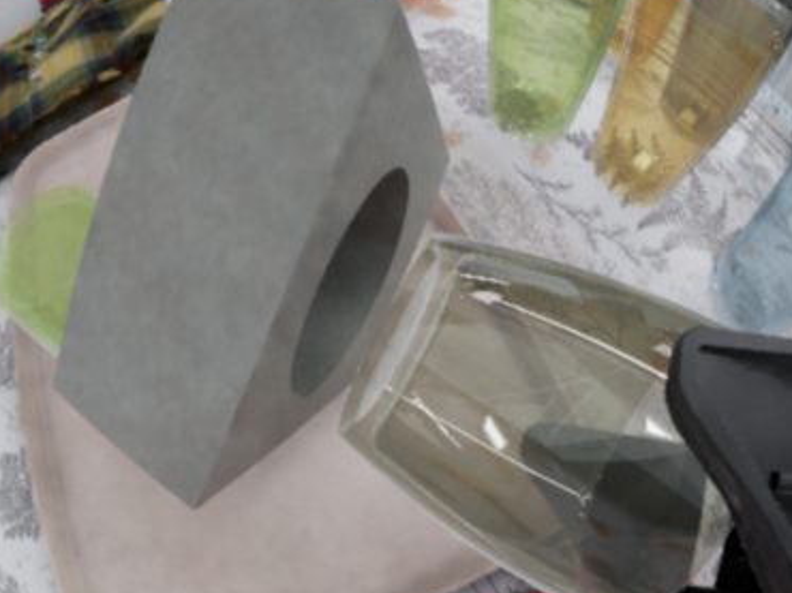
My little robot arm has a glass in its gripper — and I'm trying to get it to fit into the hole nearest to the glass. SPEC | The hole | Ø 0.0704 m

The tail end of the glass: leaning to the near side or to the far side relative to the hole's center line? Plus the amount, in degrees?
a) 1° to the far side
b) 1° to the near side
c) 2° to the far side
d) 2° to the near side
d
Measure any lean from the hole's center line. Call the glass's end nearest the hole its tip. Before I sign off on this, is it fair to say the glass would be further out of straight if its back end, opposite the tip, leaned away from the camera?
No
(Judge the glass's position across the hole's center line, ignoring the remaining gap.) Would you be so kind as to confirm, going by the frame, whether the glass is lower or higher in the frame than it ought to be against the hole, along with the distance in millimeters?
Lower, 7.5 mm
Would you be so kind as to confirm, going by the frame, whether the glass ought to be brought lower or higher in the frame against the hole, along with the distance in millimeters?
Higher, 7.5 mm
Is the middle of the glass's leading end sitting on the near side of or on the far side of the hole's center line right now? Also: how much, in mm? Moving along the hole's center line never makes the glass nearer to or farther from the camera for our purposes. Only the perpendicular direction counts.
Unclear from this view: probably between 19.0 mm to the near side and 7.0 mm to the near side. I'd look again from closer, or from another side.
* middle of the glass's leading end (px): (392, 336)
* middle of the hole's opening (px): (358, 287)
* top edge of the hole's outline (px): (407, 177)
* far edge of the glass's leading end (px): (404, 339)
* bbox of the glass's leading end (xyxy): [334, 230, 439, 436]
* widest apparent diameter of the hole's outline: 252 px
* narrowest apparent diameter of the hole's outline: 58 px
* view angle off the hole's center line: 78°
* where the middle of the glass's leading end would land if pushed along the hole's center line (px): (333, 307)
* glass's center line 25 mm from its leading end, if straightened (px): (485, 382)
